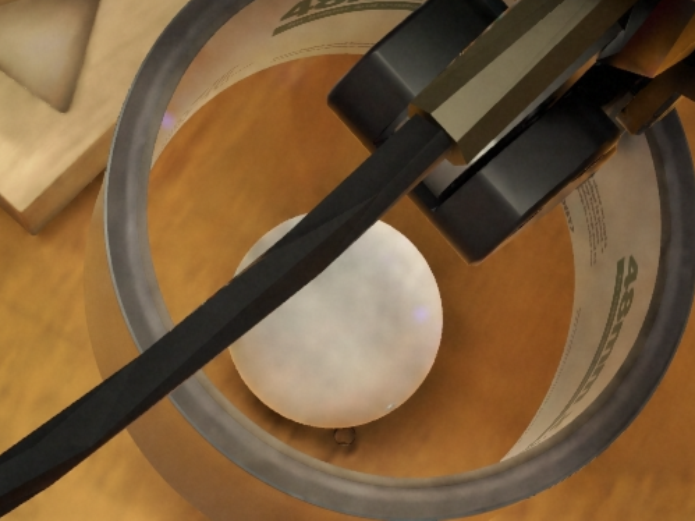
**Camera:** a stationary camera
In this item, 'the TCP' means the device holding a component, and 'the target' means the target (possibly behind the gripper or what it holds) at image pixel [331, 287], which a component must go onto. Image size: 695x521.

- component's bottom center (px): [347, 280]
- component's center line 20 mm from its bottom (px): [368, 253]
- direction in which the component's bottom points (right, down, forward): [-0.19, 0.26, 0.95]
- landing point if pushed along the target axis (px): [350, 317]
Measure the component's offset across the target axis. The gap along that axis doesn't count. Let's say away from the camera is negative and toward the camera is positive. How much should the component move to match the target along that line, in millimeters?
-5.7 mm
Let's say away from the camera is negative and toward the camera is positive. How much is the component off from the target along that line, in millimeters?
+5.7 mm
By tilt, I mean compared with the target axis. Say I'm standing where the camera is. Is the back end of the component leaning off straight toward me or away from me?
Toward
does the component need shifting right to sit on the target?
no
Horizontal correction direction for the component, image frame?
left
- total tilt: 11 degrees
